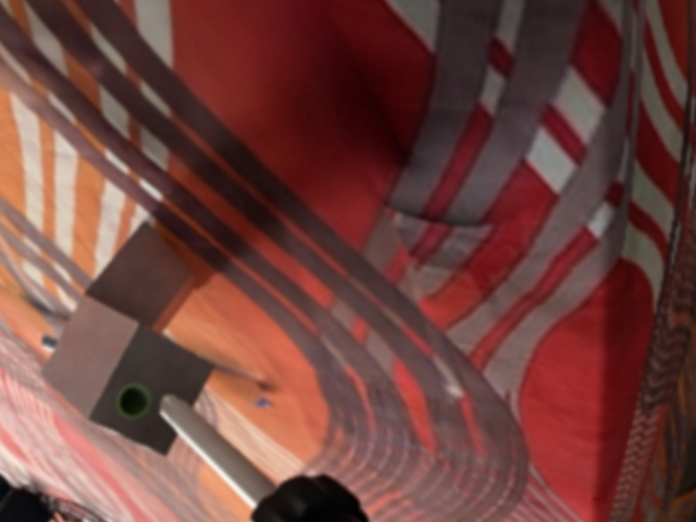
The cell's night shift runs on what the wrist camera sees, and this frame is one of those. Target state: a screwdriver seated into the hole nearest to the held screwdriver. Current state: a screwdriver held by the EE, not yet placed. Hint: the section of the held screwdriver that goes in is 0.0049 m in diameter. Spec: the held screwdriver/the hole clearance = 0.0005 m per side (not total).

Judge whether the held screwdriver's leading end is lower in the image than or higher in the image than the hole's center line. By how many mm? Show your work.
Leading end at (164, 398), hole at (133, 401)
Gap along the axis ≈ 12.5 mm
Pushed straight in, it lands at (141, 382)
Its miss has a component of 17.9 px toward the top of the picture
Scale that way ≈ 4.89 px/mm
Offset = 17.9 / 4.89 = 3.7 mm
Final answer: Higher, 3.7 mm
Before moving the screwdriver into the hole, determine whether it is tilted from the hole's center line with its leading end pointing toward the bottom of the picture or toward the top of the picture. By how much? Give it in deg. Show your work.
Leading end at (164, 398)
30 mm back along its center line: (242, 474)
If it were straight, that would be at (238, 449)
The difference has a component of 26.4 px toward the bottom of the picture
At about 6.12 px/mm, that's 26.4 / 6.12 = 4.3 mm
Its tail end leans asin(4.3 / 30) = 8° that way, so its leading end points toward the top of the picture
Final answer: Up, 8°
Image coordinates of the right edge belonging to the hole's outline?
(147, 399)
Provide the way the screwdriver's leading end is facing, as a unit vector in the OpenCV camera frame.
[-0.47, -0.32, 0.82]
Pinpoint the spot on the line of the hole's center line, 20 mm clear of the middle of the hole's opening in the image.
(171, 431)
